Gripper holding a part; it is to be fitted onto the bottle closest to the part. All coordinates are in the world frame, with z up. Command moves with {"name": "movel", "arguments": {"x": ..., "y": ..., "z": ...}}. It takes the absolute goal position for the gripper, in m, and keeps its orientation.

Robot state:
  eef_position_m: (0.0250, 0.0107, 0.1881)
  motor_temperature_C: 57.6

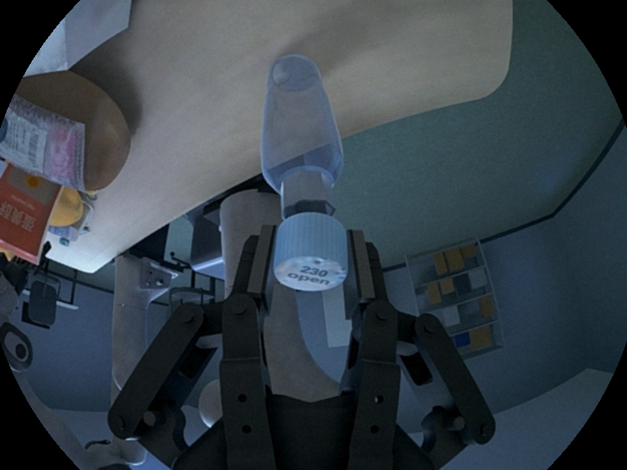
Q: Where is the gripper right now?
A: (0.0250, 0.0107, 0.1881)
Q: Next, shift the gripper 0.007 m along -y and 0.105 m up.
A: {"name": "movel", "arguments": {"x": 0.0250, "y": 0.0037, "z": 0.2931}}
